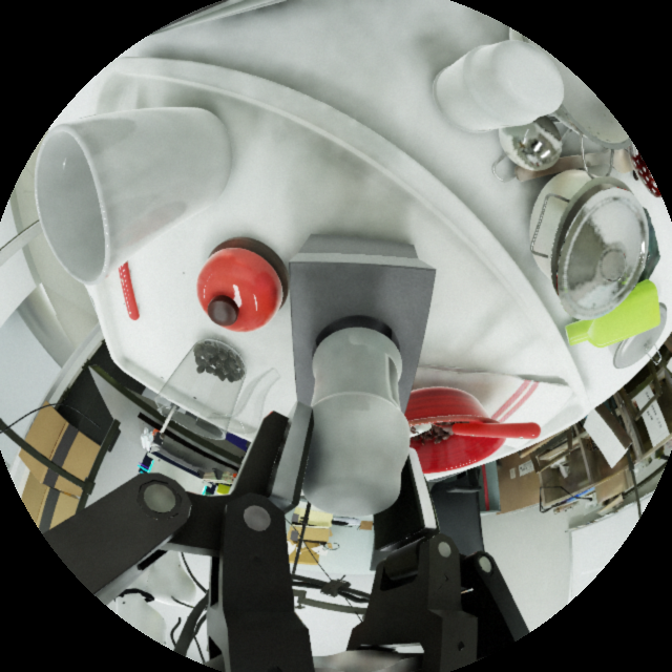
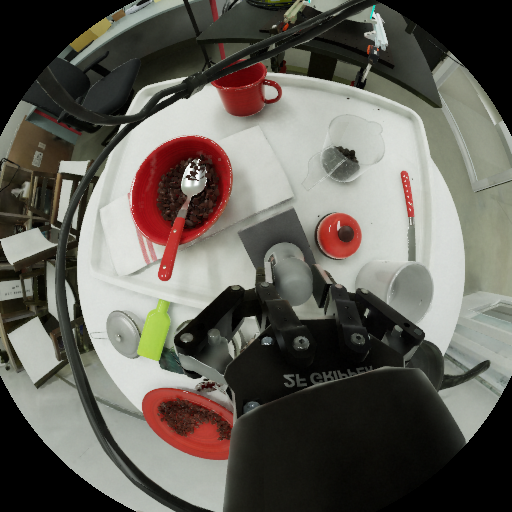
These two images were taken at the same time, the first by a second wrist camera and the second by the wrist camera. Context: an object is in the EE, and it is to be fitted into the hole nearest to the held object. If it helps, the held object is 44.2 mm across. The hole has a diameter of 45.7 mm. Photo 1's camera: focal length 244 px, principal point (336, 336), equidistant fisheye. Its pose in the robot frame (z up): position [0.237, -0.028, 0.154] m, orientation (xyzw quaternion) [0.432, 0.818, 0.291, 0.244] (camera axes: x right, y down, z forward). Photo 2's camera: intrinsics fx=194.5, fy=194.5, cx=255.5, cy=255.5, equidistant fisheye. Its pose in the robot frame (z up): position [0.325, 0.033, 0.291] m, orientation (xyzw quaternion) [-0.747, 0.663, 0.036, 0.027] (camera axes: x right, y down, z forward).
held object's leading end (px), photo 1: (357, 367)
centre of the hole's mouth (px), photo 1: (356, 356)
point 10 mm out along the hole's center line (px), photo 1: (358, 367)
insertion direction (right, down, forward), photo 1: [0.00, -0.46, 0.89]
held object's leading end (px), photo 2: (284, 261)
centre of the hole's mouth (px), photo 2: (284, 261)
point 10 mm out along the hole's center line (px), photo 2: (285, 264)
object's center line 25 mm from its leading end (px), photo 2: (287, 270)
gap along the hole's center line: 6.5 mm
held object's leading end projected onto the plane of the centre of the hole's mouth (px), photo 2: (283, 259)
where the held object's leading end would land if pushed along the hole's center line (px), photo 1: (356, 360)
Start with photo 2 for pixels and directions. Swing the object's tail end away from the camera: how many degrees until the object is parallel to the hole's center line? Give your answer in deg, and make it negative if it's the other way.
+0.4
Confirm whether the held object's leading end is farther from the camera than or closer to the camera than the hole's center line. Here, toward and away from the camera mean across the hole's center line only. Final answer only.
closer
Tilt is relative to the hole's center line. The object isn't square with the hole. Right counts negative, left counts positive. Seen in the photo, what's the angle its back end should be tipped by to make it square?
5.7°
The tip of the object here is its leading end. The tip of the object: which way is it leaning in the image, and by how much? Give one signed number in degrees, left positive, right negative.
5.7°
